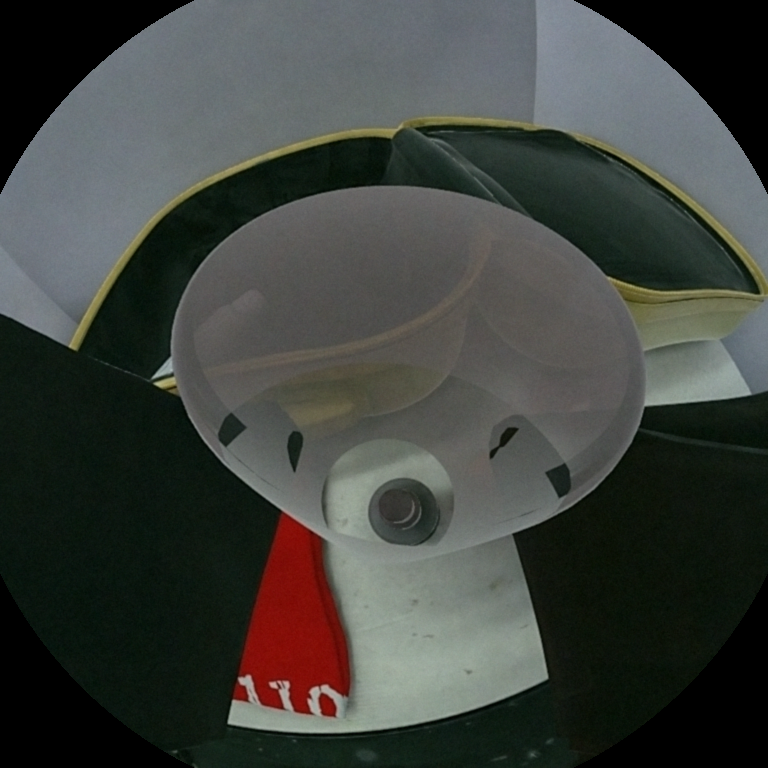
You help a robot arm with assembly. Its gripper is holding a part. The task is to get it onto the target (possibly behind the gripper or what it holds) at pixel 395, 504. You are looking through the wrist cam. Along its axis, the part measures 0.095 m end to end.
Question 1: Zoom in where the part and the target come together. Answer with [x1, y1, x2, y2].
[270, 380, 470, 580]
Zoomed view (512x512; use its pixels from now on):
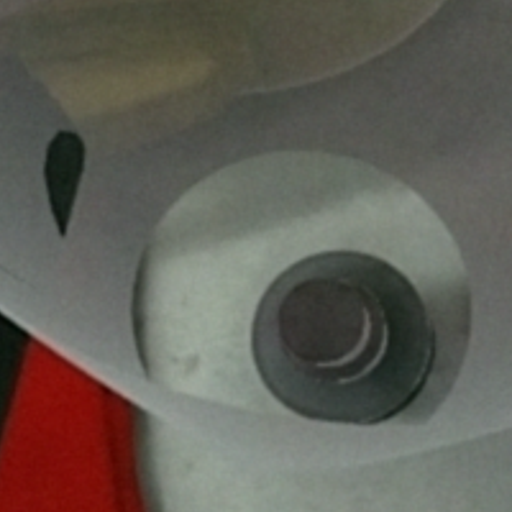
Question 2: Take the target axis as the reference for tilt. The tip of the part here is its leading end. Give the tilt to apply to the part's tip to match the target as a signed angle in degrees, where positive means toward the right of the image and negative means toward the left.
+10°
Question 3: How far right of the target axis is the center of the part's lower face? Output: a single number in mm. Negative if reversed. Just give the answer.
0
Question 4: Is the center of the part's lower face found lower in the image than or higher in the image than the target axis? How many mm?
0 mm
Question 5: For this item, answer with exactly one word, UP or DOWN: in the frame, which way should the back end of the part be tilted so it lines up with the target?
DOWN
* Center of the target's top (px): [320, 319]
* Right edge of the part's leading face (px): [471, 302]
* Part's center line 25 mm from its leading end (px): [311, 253]
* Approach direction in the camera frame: [0.14, 0.48, 0.87]
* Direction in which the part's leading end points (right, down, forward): [-0.02, 0.58, 0.81]
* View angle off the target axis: 8 degrees
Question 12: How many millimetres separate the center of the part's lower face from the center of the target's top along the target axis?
Unclear when looking along the axis: probably 21 to 36 mm. A look from the side would help.
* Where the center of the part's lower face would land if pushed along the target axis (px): [321, 320]
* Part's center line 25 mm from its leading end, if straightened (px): [274, 279]
